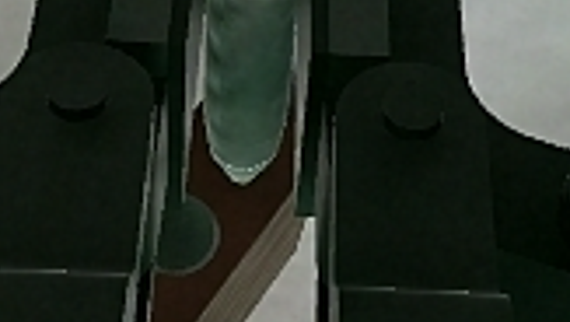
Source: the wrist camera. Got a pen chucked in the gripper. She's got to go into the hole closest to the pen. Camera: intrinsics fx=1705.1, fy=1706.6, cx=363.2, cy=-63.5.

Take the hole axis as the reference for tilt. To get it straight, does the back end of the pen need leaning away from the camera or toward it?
Away from the camera
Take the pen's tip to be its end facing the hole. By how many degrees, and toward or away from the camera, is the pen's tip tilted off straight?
1.7 degrees, away from the camera.
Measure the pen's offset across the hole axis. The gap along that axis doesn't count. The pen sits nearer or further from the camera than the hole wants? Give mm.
Further, 1.3 mm.
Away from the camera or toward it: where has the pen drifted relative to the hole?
Away from it
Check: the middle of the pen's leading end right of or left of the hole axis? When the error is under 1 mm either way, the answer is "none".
Right
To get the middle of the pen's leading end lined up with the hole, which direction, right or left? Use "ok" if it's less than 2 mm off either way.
Left
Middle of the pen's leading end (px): (242, 173)
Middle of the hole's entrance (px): (174, 233)
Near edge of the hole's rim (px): (166, 269)
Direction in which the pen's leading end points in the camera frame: [-0.08, 0.56, 0.83]
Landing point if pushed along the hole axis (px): (226, 235)
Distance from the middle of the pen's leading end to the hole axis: 7.3 mm
